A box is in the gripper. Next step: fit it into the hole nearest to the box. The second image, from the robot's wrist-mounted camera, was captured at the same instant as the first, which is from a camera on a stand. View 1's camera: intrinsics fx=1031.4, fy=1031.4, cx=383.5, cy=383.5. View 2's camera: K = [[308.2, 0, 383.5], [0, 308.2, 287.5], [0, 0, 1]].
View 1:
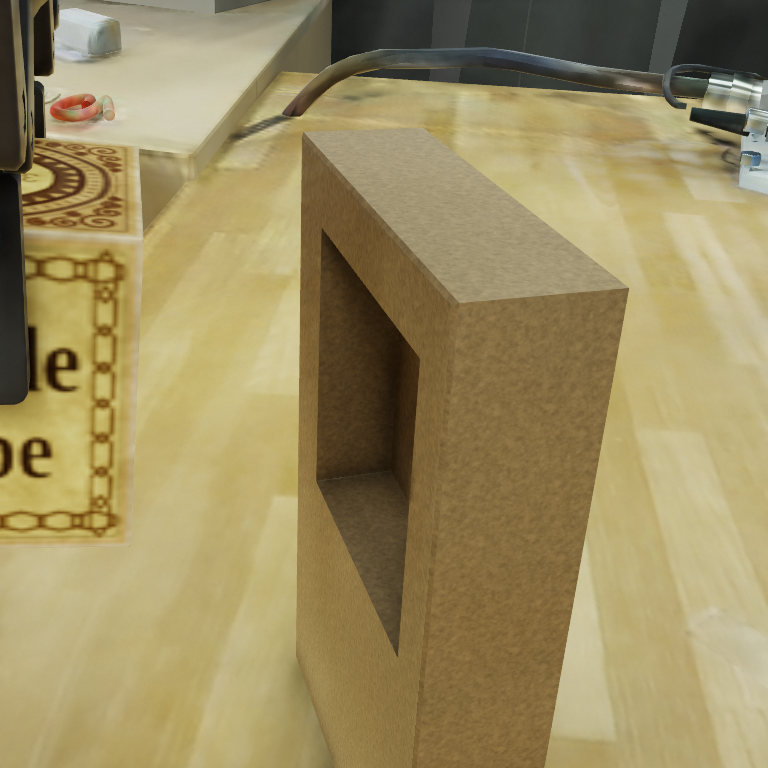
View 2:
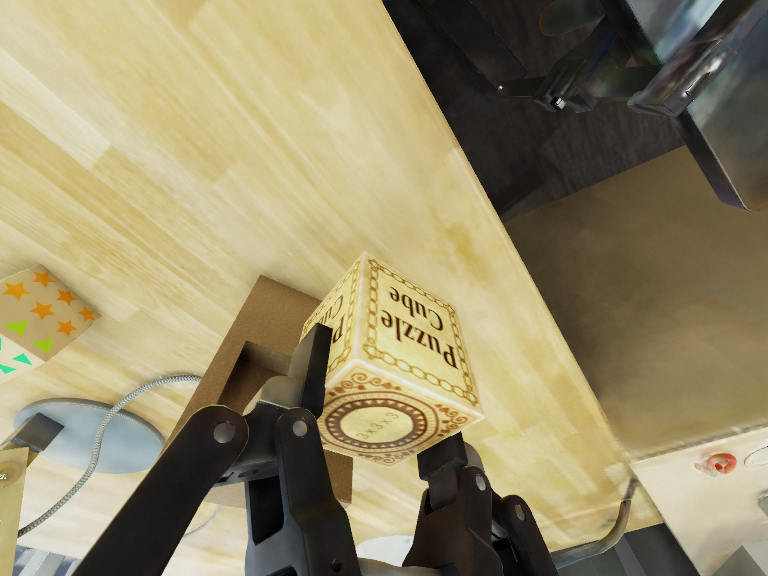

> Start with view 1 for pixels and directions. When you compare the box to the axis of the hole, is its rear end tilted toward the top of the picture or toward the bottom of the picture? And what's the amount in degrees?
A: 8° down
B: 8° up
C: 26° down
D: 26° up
B
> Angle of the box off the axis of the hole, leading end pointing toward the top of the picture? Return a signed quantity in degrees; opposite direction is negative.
-8
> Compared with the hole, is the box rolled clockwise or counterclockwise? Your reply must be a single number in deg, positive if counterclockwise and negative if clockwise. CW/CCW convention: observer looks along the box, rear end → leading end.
+1
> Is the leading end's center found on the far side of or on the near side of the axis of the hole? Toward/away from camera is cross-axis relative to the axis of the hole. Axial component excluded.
far side
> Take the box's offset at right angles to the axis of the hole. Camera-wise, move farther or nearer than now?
Nearer
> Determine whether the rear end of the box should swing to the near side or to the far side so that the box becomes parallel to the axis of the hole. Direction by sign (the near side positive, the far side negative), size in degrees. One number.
+2
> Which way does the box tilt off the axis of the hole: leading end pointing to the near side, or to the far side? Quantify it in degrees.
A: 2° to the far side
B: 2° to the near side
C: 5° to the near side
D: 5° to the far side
B
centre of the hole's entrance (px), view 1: [357, 432]
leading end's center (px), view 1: [135, 335]
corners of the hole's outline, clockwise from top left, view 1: [321, 227], [420, 358], [397, 658], [316, 481]
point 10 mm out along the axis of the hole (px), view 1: [308, 438]
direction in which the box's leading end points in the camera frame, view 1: [0.97, 0.03, 0.26]
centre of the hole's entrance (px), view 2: [280, 396]
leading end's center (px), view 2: [344, 390]
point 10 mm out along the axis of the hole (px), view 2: [287, 386]
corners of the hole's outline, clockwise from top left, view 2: [246, 340], [333, 371], [321, 464], [201, 435]
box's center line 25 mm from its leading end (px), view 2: [372, 365]
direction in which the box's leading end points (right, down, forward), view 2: [-0.59, 0.62, 0.51]
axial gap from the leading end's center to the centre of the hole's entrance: 40 mm
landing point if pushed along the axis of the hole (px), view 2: [312, 430]
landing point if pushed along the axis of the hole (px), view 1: [330, 317]
